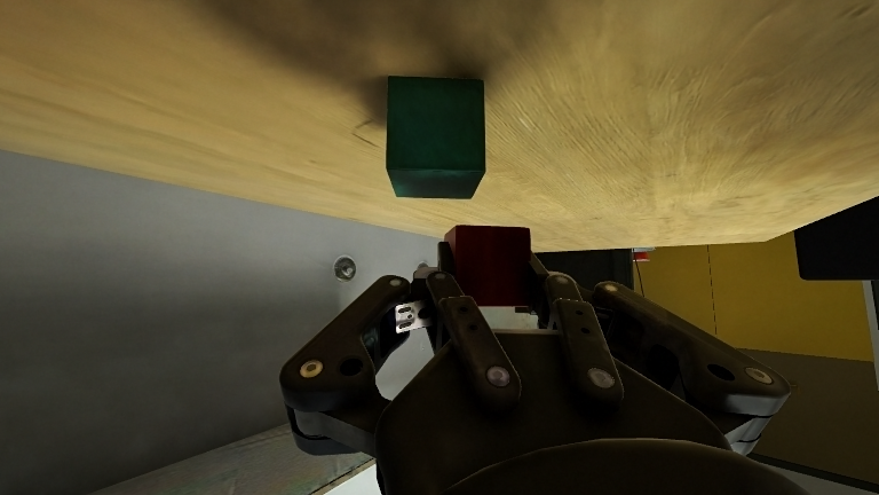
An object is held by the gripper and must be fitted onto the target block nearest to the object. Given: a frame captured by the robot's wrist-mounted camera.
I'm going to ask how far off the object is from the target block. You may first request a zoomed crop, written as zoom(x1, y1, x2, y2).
zoom(280, 30, 680, 430)
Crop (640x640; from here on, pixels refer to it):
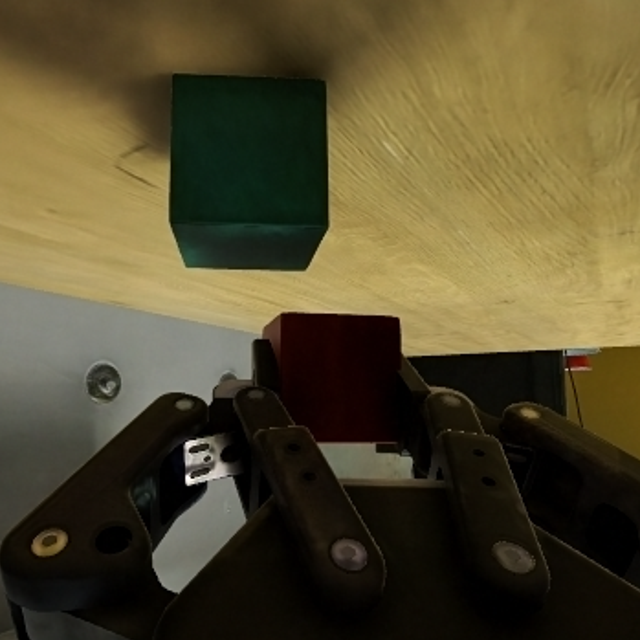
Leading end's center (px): [324, 322]
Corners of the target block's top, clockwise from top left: [167, 224], [330, 228], [306, 271], [184, 269]
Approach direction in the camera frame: [0.01, -0.99, 0.11]
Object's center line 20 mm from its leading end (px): [324, 380]

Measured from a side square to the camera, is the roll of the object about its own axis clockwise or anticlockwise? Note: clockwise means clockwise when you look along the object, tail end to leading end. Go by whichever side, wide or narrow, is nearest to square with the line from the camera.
Clockwise

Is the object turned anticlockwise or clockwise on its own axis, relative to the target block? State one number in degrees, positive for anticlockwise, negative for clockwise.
-5
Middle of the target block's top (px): [247, 251]

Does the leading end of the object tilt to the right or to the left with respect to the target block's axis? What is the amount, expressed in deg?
0°

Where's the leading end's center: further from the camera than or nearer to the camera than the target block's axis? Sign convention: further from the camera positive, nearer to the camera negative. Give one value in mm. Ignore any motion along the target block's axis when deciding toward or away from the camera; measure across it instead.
-1.6

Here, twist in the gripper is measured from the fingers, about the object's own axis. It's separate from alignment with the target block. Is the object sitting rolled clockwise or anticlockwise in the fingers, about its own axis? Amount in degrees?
Clockwise, 6°
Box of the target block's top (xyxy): [167, 224, 330, 271]
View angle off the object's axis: 81°
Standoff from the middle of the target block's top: 26.0 mm
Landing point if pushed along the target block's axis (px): [324, 249]
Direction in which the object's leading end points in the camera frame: [0.01, -0.99, 0.10]
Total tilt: 1°
